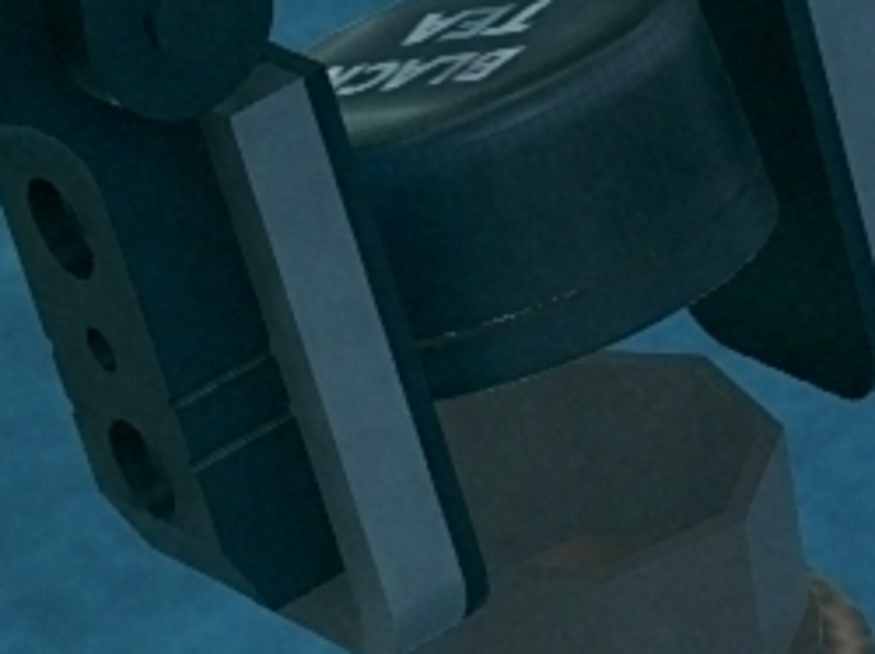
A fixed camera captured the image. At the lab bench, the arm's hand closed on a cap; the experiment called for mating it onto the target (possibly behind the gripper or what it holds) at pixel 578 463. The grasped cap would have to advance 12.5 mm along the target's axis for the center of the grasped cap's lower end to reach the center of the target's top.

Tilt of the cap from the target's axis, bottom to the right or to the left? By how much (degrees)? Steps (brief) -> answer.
Bottom at [540, 295]
10 mm back along its center line: [482, 142]
If it were straight, that would be at [517, 154]
The difference has a component of 32.7 px to the left
At about 17.18 px/mm, that's 32.7 / 17.18 = 1.9 mm
Its top leans asin(1.9 / 10) = 11° that way, so its bottom points to the right
Answer: Right, 11°

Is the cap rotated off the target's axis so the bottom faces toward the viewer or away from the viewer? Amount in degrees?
Toward, 17°

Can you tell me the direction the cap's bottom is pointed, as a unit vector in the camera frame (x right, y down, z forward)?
[0.33, 0.89, 0.31]

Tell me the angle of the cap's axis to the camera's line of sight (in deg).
73°

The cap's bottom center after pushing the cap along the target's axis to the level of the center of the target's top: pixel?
[569, 466]

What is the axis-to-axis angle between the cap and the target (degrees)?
20°
